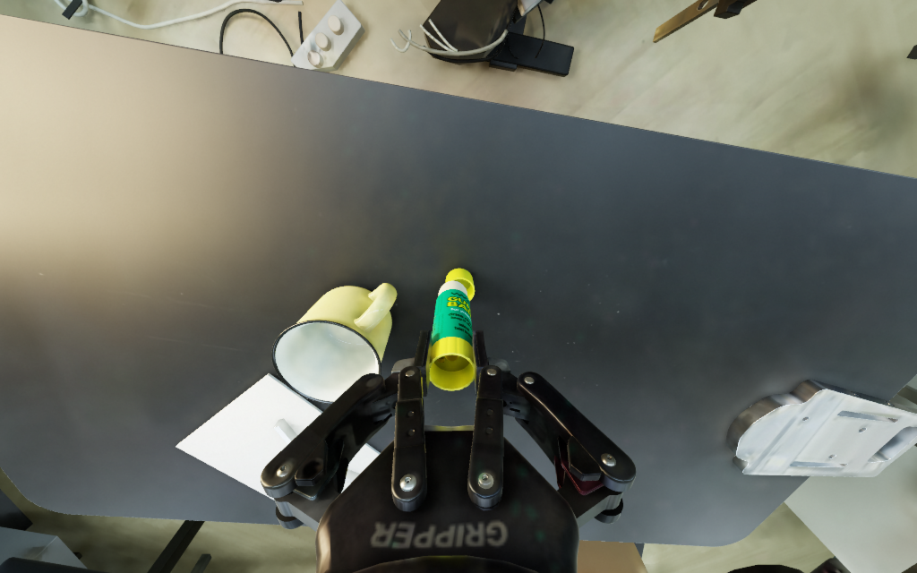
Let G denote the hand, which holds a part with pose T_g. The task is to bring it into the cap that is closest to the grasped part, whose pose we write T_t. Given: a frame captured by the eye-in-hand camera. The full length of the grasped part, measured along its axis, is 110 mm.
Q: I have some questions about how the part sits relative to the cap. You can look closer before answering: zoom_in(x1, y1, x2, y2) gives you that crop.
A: zoom_in(380, 220, 510, 350)
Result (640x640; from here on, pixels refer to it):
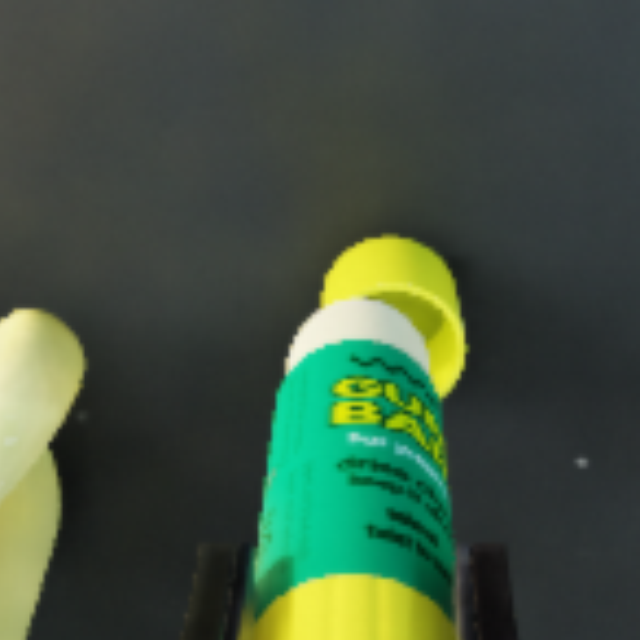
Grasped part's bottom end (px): [359, 355]
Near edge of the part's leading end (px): [356, 297]
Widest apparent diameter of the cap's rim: 131 px
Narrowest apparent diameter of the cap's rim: 117 px
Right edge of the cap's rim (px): [458, 348]
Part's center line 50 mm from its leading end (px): [356, 492]
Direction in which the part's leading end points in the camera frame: [-0.01, -0.42, 0.91]
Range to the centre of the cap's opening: 29.4 cm
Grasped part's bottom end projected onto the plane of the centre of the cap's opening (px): [358, 313]
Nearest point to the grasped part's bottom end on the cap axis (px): [395, 395]
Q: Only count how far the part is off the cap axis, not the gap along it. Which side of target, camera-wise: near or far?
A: Near.
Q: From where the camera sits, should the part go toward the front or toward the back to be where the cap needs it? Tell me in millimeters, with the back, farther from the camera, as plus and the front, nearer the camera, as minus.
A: +9.1 mm
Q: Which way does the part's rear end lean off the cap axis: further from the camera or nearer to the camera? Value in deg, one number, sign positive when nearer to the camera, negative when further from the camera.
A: 0
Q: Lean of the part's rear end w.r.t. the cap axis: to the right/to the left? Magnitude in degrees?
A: Left, 1°
